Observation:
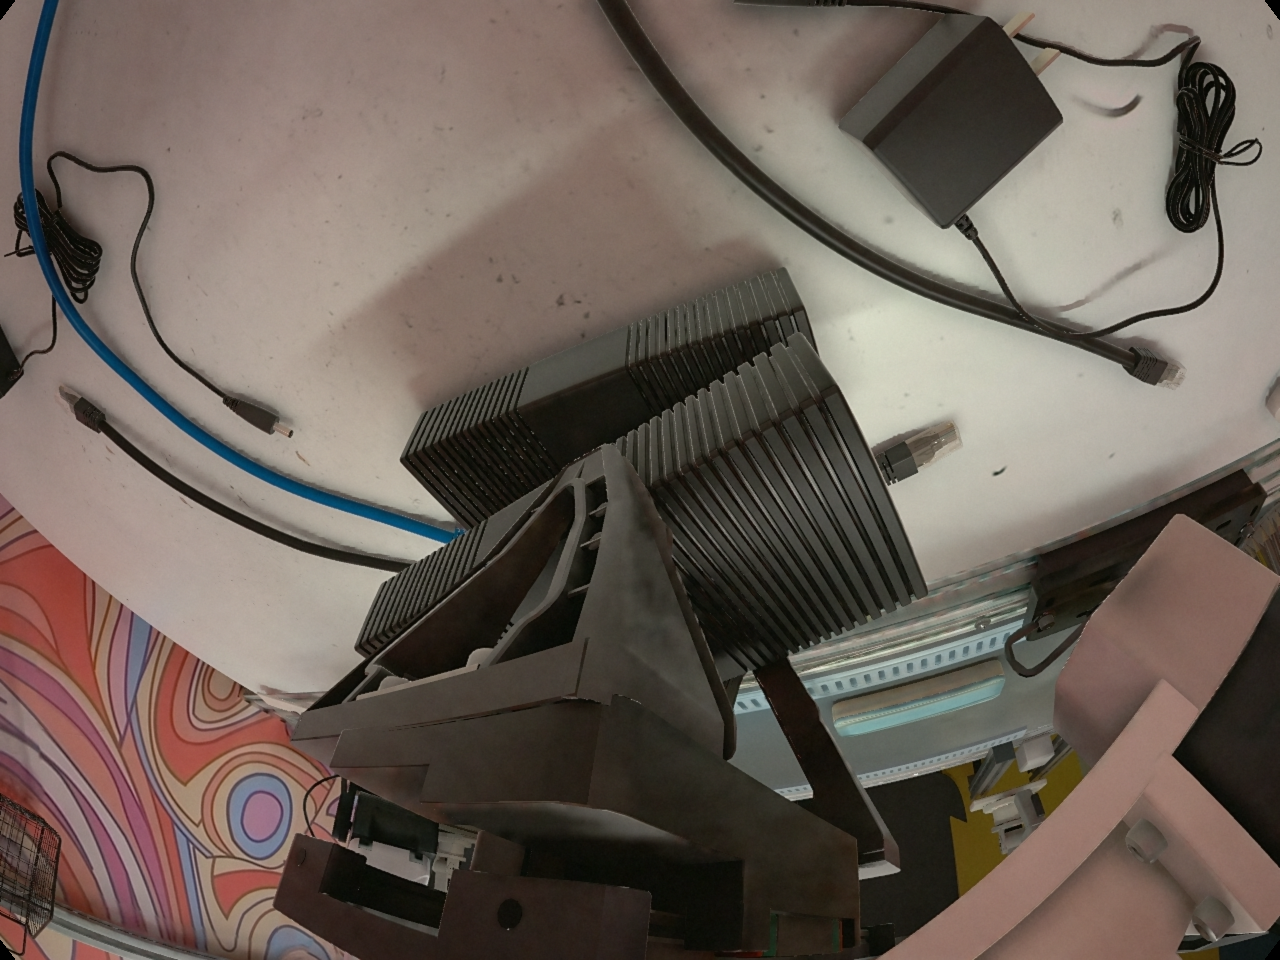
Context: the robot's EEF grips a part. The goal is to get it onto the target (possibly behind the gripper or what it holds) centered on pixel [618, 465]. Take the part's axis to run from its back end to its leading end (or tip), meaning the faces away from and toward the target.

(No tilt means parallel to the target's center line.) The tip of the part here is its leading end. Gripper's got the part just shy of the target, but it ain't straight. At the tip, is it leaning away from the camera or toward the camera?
Away

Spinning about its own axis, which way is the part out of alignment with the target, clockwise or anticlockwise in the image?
It's out anticlockwise.

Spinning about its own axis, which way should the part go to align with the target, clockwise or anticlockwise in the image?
It should go clockwise.

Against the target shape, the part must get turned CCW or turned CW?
CW

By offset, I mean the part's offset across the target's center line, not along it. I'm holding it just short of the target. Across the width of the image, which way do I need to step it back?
To the left.

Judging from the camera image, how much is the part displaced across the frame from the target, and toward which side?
3.2 mm toward the right
